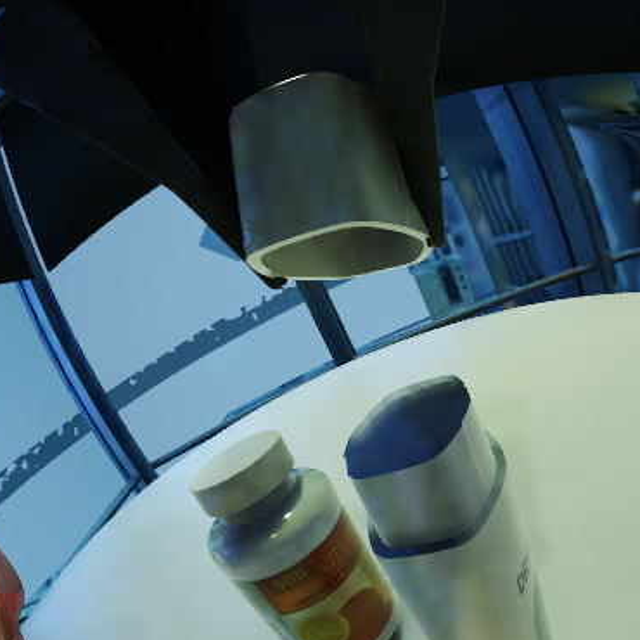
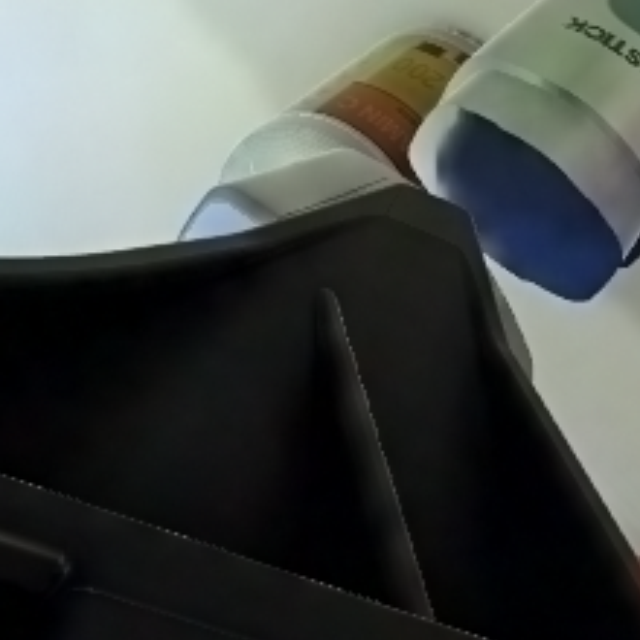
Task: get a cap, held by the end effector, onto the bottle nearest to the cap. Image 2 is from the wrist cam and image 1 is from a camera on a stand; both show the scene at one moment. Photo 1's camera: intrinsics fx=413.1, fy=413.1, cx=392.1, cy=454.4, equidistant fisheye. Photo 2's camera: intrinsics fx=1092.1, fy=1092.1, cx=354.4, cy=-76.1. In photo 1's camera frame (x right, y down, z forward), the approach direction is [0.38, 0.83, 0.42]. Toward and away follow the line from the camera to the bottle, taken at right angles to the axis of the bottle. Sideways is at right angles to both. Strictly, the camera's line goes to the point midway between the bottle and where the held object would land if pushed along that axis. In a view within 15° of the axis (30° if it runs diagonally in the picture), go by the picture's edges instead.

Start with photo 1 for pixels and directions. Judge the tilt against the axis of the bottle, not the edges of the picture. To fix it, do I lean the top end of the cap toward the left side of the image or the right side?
Left side

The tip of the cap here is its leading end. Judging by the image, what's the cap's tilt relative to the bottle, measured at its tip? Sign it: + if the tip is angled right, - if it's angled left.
-12°

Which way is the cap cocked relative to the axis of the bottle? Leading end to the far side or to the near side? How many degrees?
10° to the near side

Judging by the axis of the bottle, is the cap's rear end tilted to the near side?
No

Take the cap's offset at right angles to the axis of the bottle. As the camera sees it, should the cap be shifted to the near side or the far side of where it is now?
the near side

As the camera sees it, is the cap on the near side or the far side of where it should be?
the far side
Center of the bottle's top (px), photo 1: (408, 416)
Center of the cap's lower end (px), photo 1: (350, 258)
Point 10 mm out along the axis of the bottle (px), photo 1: (388, 370)
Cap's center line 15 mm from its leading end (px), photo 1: (337, 185)
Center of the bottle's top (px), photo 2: (510, 203)
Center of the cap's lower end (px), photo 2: (402, 290)
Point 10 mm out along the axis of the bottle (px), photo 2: (483, 232)
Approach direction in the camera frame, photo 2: [0.54, -0.28, 0.79]
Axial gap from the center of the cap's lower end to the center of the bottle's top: 32.0 mm
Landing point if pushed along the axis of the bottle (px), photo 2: (498, 187)
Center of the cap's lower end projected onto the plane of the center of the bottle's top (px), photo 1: (414, 409)

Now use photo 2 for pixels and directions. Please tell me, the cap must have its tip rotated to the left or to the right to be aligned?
To the left.

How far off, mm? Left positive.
3.2 mm
